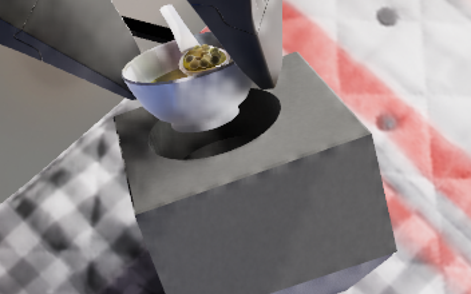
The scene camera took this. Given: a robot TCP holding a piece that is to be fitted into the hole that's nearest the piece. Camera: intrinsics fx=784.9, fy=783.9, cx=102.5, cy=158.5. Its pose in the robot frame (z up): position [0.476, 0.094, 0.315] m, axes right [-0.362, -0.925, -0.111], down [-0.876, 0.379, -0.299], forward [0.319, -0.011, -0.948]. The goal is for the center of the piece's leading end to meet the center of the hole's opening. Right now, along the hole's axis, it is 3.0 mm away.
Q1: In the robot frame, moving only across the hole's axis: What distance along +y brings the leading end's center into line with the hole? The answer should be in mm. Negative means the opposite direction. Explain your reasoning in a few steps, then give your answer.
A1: Move right ≈ 1.8 mm, along [-0.12, -0.99, 0.12]
Move farther from the camera ≈ 1.6 mm, along [0.70, -0.17, -0.70]
y: 1.8 × -0.99 + 1.6 × -0.17 = -2.1 mm
Final answer: -2.1
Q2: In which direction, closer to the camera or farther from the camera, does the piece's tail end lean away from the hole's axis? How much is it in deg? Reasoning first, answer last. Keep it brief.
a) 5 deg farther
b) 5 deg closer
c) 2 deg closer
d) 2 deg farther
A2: If it were straight, the piece would be seen about 64° from end-on
It's seen about 69° from end-on
Its tail end leans 69 - 64 = 5° farther from the camera, so its leading end points closer to the camera
Final answer: a
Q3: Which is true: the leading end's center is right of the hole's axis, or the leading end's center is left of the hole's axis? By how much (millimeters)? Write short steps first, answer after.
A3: Leading end at [205, 117], hole at [212, 121]
Gap along the axis ≈ 3.0 mm
Pushed straight in, it lands at [207, 126]
Its miss has a component of 6.1 px left
Scale that way ≈ 3.33 px/mm
Offset = 6.1 / 3.33 = 1.8 mm
Final answer: Left, 1.8 mm
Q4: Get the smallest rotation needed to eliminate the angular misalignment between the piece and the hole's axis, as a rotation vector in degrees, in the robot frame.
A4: [-3, -4, 3]
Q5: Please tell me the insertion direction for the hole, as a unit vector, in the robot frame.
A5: [-0.71, 0.00, -0.71]
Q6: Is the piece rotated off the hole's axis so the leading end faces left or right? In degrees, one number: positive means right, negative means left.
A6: -3
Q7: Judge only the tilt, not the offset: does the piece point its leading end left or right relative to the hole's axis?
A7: Left
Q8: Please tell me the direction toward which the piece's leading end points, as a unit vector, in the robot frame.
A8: [-0.75, 0.07, -0.65]
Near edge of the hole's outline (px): [223, 153]
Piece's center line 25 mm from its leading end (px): [185, 39]
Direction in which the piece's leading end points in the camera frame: [0.28, 0.88, 0.38]
